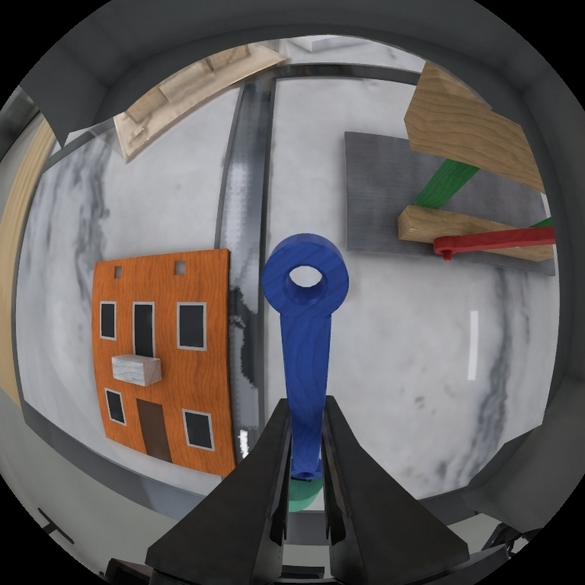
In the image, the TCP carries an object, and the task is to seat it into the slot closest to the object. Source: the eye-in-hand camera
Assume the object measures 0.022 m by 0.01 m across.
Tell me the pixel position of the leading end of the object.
(306,473)
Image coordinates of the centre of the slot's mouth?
(294,472)
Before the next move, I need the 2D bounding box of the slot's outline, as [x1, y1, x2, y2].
[276, 463, 311, 481]
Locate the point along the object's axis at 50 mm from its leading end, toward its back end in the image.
(306,444)
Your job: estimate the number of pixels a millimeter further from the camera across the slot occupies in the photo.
1.2
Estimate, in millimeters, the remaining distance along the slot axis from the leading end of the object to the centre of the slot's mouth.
3.0 mm
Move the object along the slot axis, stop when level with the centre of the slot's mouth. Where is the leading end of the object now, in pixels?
(305,474)
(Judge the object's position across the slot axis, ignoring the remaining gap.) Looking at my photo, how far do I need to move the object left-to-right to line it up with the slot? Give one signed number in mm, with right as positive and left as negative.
-8.2 mm
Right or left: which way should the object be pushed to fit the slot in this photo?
It should be pushed to the left.
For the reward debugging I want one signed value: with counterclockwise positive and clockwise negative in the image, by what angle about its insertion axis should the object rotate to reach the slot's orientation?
-4°
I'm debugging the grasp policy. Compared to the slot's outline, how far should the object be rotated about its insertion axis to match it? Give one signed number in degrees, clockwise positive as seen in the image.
4°
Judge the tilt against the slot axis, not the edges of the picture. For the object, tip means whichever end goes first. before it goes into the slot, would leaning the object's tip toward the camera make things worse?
no
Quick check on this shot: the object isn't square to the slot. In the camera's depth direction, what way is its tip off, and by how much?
Away from the camera, 5°
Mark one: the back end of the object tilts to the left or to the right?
left
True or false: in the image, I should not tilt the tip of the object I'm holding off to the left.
False
